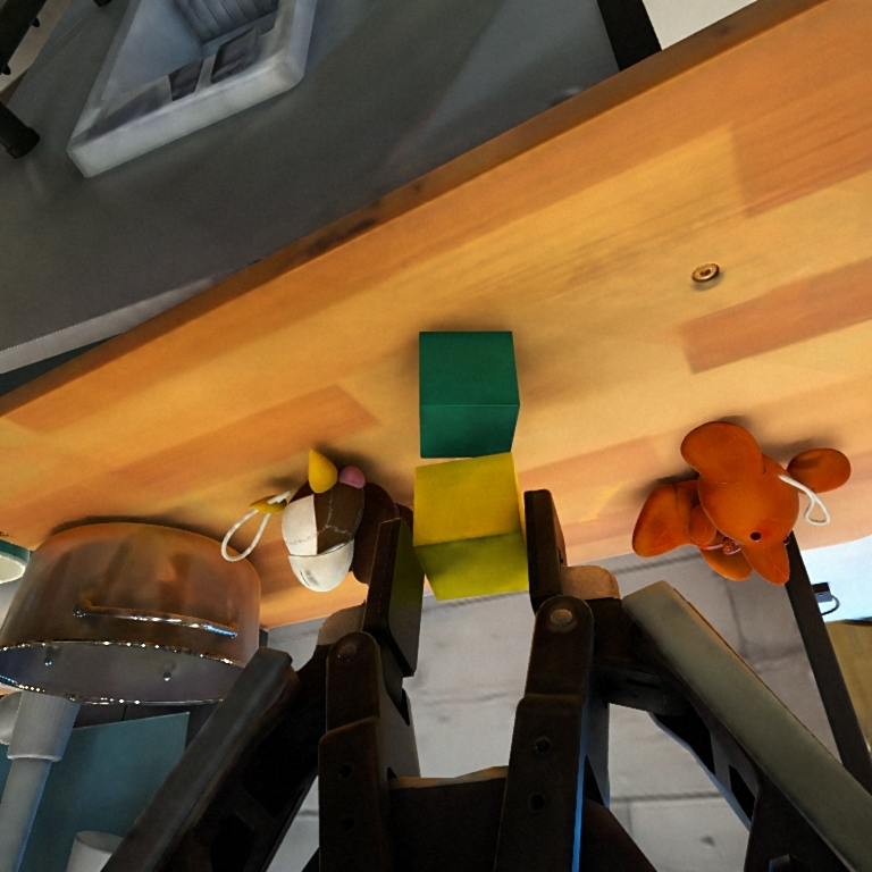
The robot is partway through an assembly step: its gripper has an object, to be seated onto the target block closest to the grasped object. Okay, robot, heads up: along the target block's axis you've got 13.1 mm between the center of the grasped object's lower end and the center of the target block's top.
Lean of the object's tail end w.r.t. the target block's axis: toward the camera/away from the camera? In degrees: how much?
toward, 12 degrees
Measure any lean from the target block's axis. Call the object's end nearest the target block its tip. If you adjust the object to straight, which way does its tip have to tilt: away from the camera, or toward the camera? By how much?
Toward the camera, 12 degrees
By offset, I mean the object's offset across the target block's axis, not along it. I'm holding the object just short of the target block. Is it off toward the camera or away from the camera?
It's off away from the camera.
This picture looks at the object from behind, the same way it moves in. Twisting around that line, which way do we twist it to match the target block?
Clockwise.
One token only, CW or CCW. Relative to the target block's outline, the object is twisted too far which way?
CCW
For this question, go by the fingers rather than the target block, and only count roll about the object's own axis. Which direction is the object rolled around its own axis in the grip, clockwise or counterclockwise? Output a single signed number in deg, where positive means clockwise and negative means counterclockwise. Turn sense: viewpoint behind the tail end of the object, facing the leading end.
5
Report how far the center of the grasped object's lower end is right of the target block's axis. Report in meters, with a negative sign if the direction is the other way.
0.0004
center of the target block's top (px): (467, 434)
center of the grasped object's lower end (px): (471, 489)
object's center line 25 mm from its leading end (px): (475, 557)
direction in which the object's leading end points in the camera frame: [-0.01, -0.71, 0.71]
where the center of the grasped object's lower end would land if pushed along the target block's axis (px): (469, 453)
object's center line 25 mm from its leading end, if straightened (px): (475, 566)
